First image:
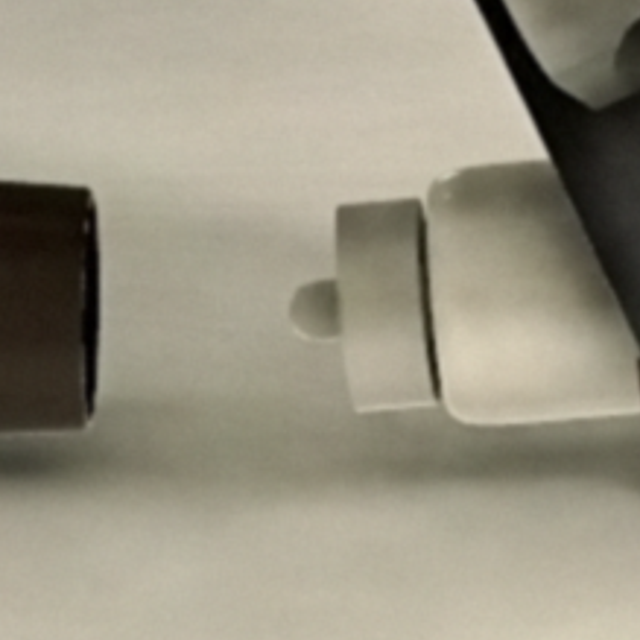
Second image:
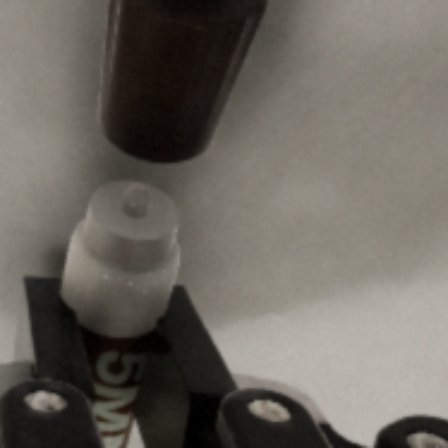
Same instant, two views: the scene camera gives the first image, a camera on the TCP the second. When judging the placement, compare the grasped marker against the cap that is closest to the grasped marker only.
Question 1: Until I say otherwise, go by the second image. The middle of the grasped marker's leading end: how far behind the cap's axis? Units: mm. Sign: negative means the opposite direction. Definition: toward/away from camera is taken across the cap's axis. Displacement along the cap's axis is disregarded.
0.0
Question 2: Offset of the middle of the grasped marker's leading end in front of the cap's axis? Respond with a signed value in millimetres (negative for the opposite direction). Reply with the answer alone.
0.0
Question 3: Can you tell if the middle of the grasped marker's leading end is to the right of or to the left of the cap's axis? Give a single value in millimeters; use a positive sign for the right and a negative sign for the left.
0.0
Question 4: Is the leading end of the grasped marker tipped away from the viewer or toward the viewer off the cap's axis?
away
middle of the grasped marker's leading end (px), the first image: [288, 313]
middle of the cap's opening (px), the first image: [90, 309]
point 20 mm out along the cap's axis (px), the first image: [400, 314]
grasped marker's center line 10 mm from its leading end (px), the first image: [441, 299]
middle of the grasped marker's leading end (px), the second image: [139, 189]
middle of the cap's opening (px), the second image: [155, 123]
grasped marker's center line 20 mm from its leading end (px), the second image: [115, 287]
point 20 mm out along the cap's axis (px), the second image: [131, 223]
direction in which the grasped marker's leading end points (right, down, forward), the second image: [0.09, -0.75, -0.65]
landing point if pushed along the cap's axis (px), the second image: [155, 123]
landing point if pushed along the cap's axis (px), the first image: [90, 310]
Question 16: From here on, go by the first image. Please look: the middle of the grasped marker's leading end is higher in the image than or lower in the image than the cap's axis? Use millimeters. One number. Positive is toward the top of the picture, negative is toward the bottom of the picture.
0.0
